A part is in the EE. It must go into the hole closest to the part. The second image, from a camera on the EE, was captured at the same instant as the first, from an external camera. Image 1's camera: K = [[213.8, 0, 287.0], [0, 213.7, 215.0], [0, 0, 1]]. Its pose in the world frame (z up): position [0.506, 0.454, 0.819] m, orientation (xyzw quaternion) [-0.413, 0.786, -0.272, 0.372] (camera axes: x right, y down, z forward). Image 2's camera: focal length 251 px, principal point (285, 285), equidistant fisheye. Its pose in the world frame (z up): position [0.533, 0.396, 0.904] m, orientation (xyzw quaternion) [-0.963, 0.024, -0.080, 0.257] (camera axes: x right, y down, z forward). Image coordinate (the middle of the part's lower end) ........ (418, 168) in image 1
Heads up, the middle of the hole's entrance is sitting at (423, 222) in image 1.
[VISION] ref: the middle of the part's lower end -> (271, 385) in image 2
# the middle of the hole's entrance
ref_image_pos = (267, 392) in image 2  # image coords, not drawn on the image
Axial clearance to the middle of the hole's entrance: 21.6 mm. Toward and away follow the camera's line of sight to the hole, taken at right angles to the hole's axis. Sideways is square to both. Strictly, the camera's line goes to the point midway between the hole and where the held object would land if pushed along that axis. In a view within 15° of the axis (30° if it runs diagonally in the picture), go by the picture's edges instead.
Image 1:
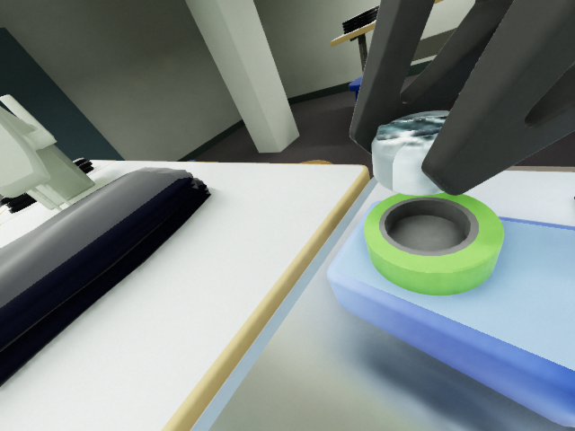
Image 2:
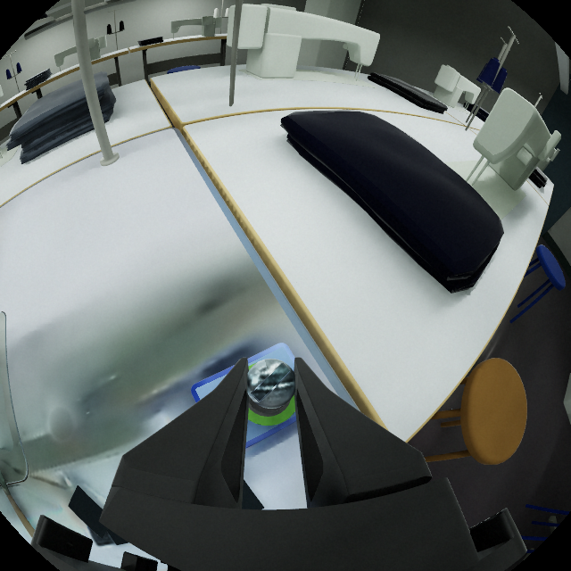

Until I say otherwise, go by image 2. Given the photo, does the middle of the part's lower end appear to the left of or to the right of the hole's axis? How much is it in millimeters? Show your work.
Lower end at (271, 385), hole at (267, 392)
Gap along the axis ≈ 21.6 mm
Pushed straight in, it lands at (267, 390)
Its miss has a component of 0.1 px to the right
Scale that way ≈ 1.78 px/mm
Offset = 0.1 / 1.78 = 0.1 mm
Answer: Right, 0.1 mm

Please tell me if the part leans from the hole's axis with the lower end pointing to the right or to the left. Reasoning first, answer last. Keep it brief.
Lower end at (271, 385)
10 mm back along its center line: (271, 382)
If it were straight, that would be at (273, 382)
The difference has a component of 2.0 px to the left
At about 2.26 px/mm, that's 2.0 / 2.26 = 0.9 mm
Its top leans asin(0.9 / 10) = 5° that way, so its lower end points to the right
Answer: Right

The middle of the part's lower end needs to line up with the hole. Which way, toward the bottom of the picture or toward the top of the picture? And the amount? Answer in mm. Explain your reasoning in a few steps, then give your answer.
Lower end at (271, 385), hole at (267, 392)
Gap along the axis ≈ 21.6 mm
Pushed straight in, it lands at (267, 390)
Its miss has a component of 2.9 px toward the top of the picture
Scale that way ≈ 1.72 px/mm
Offset = 2.9 / 1.72 = 1.7 mm
Answer: Down, 1.7 mm

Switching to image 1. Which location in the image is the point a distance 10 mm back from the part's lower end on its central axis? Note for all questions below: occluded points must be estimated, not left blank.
(422, 133)

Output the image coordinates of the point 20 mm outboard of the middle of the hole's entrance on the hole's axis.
(424, 171)

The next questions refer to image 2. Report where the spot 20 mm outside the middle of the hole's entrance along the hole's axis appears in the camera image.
(270, 389)

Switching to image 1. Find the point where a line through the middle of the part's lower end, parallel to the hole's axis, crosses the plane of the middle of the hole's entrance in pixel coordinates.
(419, 225)

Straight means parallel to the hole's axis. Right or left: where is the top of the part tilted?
right

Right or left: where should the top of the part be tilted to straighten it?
left
